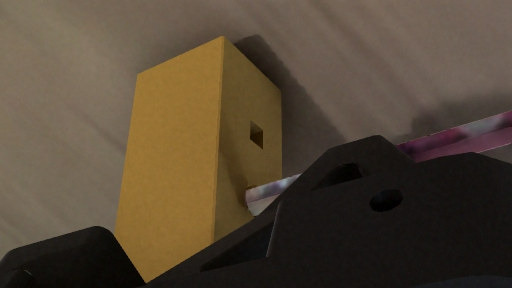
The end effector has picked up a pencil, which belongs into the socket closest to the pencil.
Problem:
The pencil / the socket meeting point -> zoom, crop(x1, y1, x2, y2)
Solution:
crop(190, 150, 290, 250)
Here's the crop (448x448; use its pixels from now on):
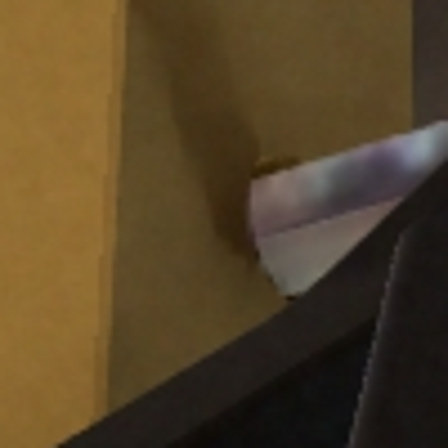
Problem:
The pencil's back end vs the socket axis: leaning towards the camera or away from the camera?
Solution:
away
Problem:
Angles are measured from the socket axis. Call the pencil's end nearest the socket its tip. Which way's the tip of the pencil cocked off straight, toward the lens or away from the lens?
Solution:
Toward
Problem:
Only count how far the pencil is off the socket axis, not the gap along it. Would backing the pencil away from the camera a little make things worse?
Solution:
No
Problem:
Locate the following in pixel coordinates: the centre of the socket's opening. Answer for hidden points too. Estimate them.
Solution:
(294, 230)
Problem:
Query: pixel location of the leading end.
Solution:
(269, 237)
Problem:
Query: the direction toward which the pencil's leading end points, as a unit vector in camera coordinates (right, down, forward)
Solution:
[-0.90, 0.29, 0.32]
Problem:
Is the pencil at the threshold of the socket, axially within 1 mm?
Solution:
yes
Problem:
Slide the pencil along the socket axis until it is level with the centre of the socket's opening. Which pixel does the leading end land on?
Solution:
(254, 242)
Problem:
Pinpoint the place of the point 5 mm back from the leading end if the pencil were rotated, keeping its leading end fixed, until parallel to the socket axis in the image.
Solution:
(343, 216)
